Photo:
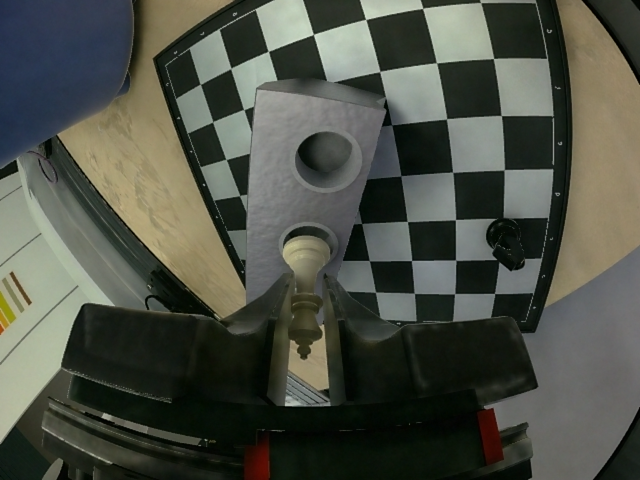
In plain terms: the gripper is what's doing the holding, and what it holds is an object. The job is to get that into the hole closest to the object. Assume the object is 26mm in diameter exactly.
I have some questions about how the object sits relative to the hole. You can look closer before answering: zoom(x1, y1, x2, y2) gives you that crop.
zoom(220, 210, 410, 400)
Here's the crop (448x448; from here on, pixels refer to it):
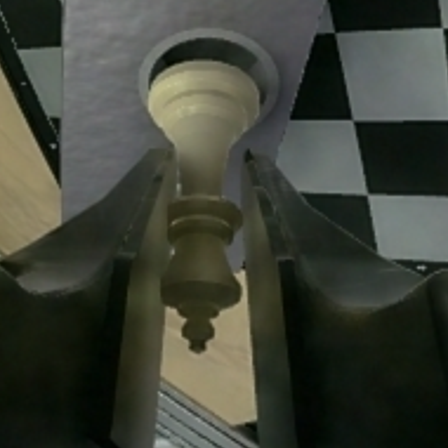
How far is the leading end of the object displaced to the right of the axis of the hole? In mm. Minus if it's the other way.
-1.0
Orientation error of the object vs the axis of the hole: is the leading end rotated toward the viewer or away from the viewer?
toward
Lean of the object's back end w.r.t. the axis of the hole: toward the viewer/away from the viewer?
away
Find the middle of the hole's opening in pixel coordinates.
(208, 86)
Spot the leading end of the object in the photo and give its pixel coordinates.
(204, 96)
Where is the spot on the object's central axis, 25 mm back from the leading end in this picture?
(201, 187)
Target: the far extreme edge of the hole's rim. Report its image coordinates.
(206, 130)
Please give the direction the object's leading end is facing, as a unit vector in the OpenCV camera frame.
[-0.01, -0.75, 0.67]
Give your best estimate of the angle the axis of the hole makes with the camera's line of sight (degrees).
39.4°
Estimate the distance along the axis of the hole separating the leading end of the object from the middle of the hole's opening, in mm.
3.4 mm
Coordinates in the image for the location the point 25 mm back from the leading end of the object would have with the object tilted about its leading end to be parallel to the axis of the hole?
(201, 174)
